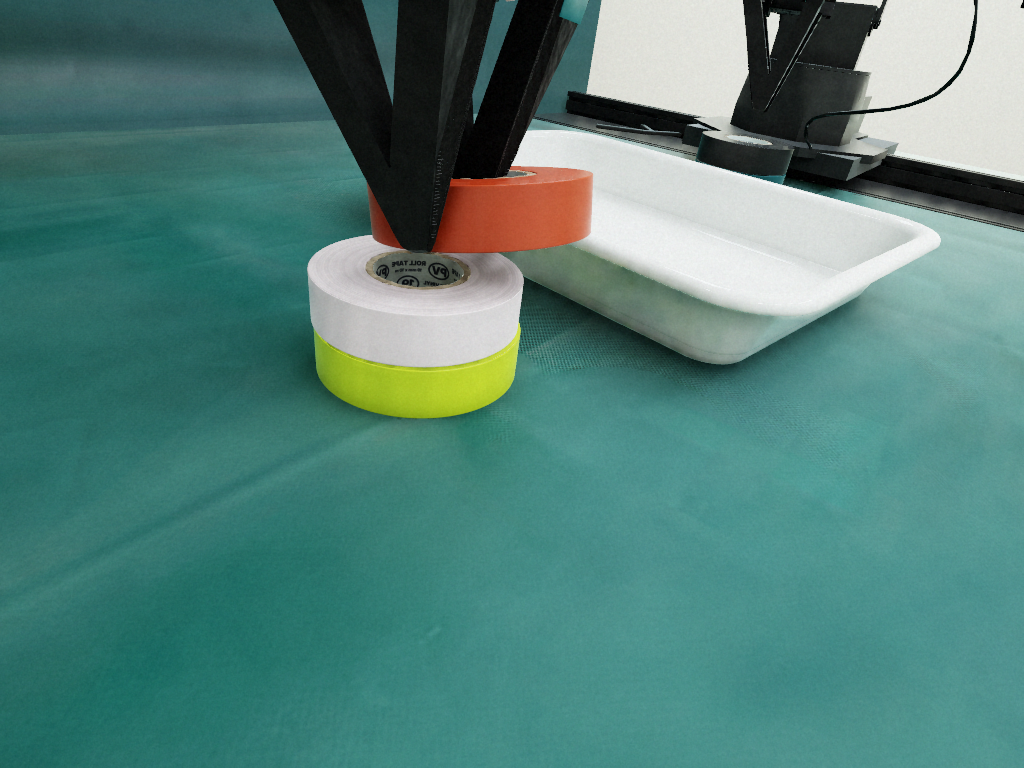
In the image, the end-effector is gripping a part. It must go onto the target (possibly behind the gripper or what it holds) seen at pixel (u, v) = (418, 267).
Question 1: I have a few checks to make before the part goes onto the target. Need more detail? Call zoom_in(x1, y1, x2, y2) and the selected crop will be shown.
zoom_in(160, 0, 780, 620)
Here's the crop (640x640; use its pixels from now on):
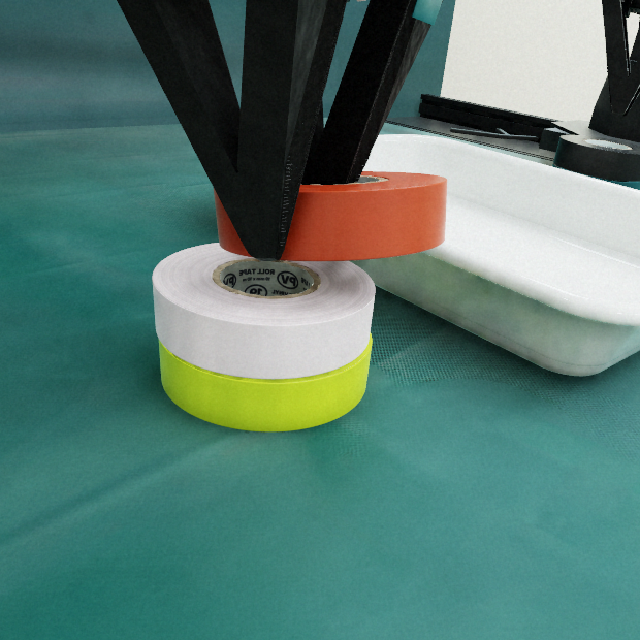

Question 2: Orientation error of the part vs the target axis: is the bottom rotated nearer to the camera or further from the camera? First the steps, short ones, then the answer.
If it were straight, the part would be seen about 72° from end-on
It's seen about 81° from end-on
Its back end leans 81 - 72 = 9° further from the camera, so its bottom points nearer to the camera
Final answer: Nearer

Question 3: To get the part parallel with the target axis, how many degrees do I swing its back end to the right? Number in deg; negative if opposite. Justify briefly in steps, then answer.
Bottom at [332, 239]
10 mm back along its center line: [331, 208]
If it were straight, that would be at [335, 209]
The difference has a component of 3.6 px to the left
At about 3.04 px/mm, that's 3.6 / 3.04 = 1.2 mm
Its back end leans asin(1.2 / 10) = 7° that way, so its bottom points to the right
Final answer: 7

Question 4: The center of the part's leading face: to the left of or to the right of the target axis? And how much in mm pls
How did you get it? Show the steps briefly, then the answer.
Bottom at [332, 239], target at [267, 276]
Gap along the axis ≈ 15.5 mm
Pushed straight on, it lands at [329, 282]
Its miss has a component of 62.2 px to the right
Scale that way ≈ 2.89 px/mm
Offset = 62.2 / 2.89 = 21.5 mm
Final answer: 21.5 mm right
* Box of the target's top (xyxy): [153, 240, 375, 324]
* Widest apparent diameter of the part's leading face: 225 px
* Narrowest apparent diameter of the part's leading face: 39 px
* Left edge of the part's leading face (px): [220, 242]
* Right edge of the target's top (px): [376, 285]
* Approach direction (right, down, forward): [-0.11, 0.85, 0.52]
